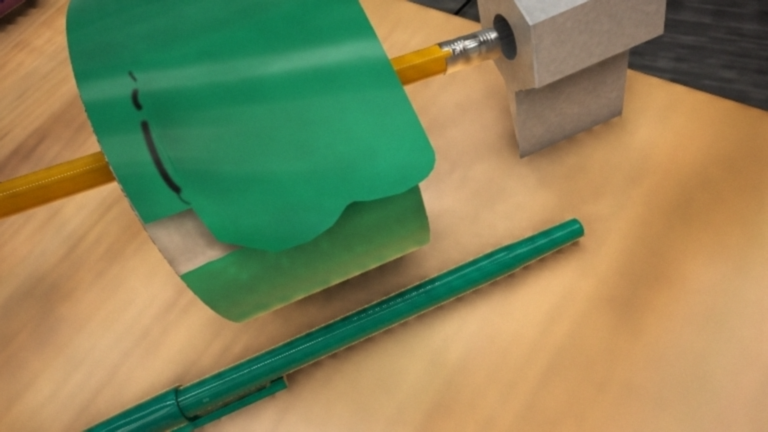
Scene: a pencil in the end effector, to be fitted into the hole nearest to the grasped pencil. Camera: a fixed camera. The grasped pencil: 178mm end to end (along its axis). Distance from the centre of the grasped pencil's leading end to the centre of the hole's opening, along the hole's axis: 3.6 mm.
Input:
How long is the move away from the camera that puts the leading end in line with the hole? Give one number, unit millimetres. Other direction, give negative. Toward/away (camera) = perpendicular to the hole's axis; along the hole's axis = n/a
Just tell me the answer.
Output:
1
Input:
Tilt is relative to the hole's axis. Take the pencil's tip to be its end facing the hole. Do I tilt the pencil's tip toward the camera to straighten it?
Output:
Yes.
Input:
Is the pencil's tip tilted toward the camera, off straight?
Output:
No.
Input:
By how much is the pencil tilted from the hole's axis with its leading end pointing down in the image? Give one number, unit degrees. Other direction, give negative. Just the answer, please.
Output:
5
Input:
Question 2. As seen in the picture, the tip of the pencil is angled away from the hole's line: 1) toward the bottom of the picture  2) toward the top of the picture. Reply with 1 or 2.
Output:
1
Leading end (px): (493, 43)
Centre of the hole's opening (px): (504, 37)
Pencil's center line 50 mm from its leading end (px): (306, 103)
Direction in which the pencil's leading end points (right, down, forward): [0.92, -0.35, 0.19]
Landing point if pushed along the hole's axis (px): (505, 37)
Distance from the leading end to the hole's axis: 1 mm
